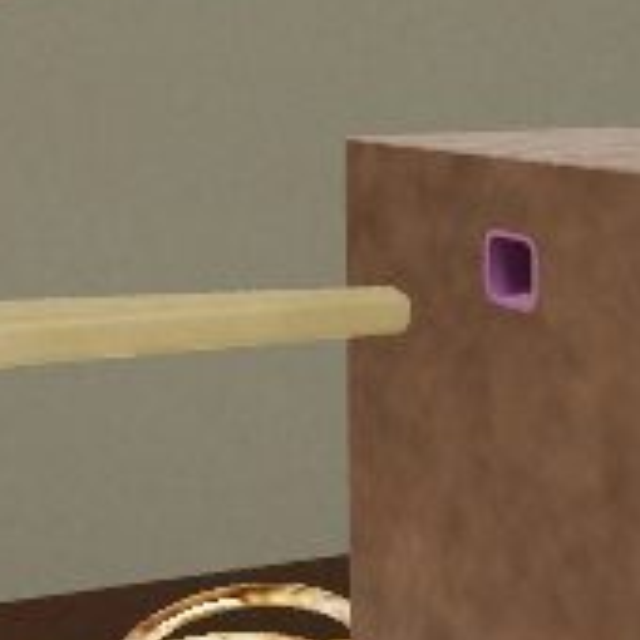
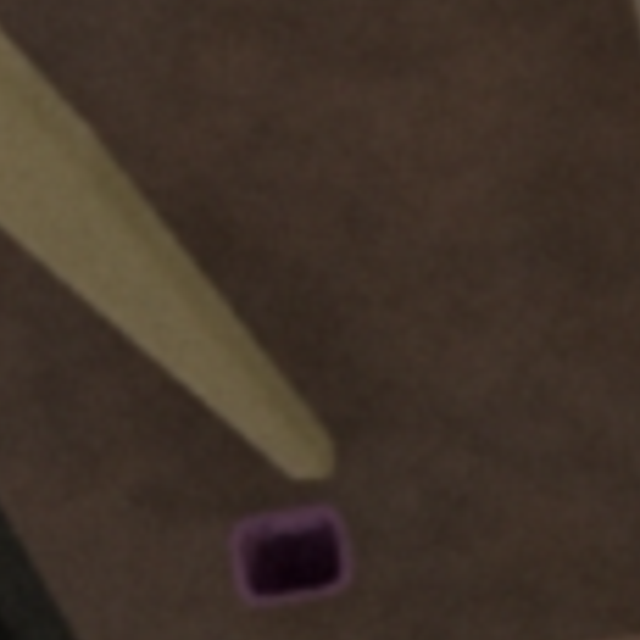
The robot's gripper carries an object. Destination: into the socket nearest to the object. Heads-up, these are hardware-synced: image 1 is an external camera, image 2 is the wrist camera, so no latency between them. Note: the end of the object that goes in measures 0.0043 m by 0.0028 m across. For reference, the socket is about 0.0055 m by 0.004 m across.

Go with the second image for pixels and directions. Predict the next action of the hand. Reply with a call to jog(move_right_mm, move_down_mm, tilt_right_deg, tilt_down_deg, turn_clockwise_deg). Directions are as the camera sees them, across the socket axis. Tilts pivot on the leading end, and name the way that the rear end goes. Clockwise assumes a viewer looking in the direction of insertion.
jog(-3.9, 2.5, 0, -1, -7)
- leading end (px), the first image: (401, 309)
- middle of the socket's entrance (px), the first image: (509, 269)
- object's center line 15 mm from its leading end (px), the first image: (178, 322)
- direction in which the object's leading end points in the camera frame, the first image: [0.92, -0.03, 0.39]
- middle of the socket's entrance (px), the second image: (290, 554)
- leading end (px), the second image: (311, 456)
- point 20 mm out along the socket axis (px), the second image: (157, 420)
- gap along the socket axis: 5.8 mm
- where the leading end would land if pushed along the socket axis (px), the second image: (346, 494)
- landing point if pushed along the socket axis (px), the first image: (480, 302)

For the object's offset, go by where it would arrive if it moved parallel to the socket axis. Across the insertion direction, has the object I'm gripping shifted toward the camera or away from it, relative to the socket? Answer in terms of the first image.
It has shifted away from the camera.
